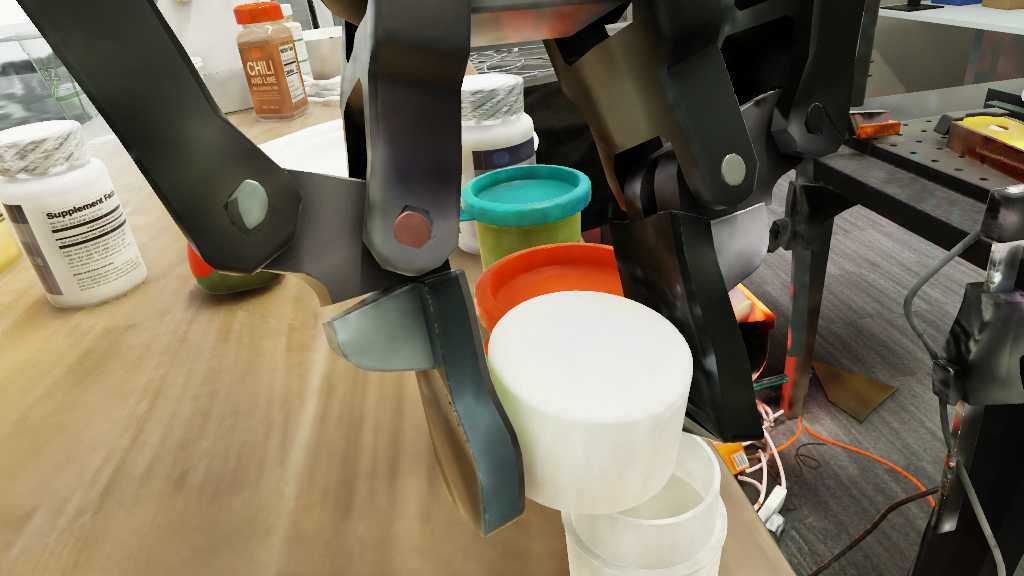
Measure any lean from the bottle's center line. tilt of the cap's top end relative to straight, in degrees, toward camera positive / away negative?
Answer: +4°

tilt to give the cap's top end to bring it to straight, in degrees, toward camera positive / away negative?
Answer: -4°

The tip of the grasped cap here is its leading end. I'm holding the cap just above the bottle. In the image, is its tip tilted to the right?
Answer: No

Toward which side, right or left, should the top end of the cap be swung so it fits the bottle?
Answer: left

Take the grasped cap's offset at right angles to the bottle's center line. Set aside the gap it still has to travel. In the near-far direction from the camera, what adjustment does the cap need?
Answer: Move it farther from the camera.

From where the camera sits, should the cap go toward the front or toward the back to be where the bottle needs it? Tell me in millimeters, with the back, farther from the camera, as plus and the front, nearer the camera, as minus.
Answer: +11.5 mm

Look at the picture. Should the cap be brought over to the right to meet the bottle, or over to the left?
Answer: right
